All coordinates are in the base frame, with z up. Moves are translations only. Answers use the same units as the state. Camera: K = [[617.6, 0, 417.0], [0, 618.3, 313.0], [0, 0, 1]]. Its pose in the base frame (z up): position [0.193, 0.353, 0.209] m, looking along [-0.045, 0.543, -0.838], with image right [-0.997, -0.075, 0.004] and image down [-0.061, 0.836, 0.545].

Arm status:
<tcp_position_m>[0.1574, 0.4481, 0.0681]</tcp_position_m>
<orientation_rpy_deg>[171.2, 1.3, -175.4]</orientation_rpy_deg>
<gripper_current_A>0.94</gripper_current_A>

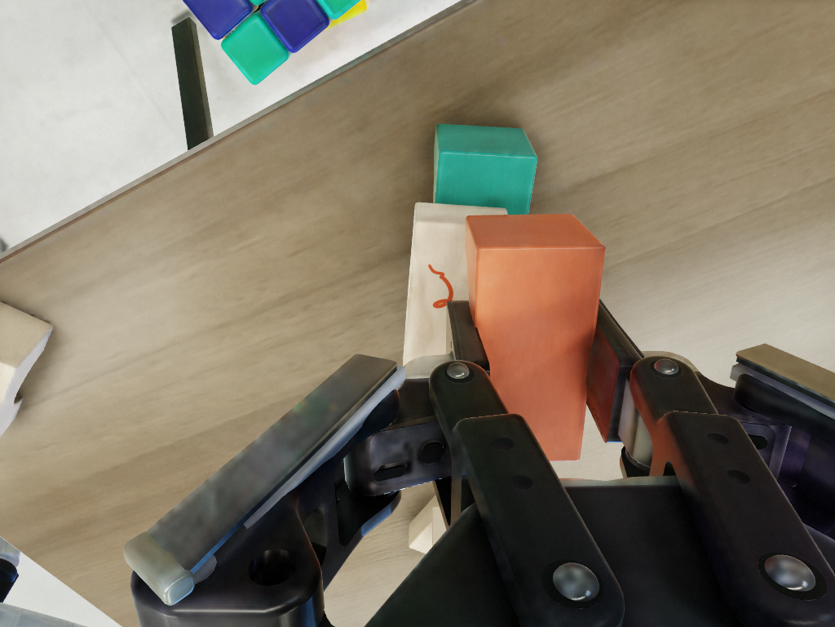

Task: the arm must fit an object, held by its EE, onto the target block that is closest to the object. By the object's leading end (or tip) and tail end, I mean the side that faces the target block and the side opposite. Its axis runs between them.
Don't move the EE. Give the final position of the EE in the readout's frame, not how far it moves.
[0.1574, 0.4481, 0.0681]
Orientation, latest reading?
[171.2, 1.3, -175.4]
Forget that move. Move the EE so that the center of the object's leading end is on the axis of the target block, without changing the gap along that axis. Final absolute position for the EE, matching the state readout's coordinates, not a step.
[0.1736, 0.4567, 0.0681]
